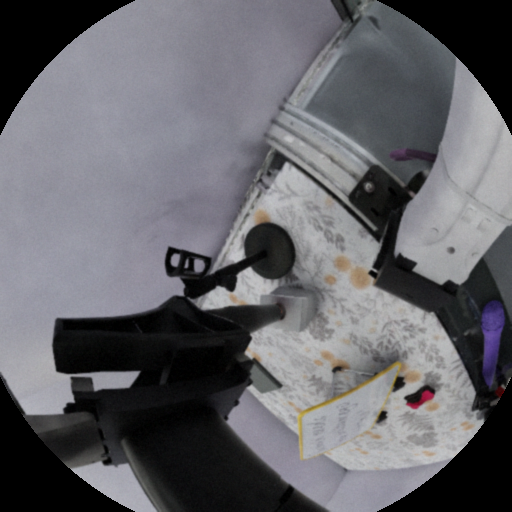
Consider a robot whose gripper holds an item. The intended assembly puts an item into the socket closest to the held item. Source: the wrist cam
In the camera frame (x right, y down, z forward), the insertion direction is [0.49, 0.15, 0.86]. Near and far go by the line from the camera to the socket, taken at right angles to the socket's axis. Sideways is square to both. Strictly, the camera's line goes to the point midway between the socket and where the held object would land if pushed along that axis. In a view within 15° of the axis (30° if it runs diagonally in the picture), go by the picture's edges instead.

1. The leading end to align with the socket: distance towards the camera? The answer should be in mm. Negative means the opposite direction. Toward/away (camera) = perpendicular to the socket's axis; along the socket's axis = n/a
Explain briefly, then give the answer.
Leading end at (275, 312), socket at (276, 312)
Gap along the axis ≈ 2.4 mm
Pushed straight in, it lands at (275, 312)
Its miss has a component of 1.1 px away from the camera
Scale that way ≈ 0.53 px/mm
Offset = 1.1 / 0.53 = 2.1 mm
Answer: 2.1
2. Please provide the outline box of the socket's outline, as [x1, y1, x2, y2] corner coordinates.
[267, 302, 285, 321]
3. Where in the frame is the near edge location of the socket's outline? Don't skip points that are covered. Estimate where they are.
(285, 309)
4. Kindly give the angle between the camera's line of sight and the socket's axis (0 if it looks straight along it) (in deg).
24 degrees
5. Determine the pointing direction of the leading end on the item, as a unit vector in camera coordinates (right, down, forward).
[0.51, 0.14, 0.85]
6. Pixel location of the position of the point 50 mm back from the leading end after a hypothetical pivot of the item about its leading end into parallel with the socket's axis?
(261, 316)
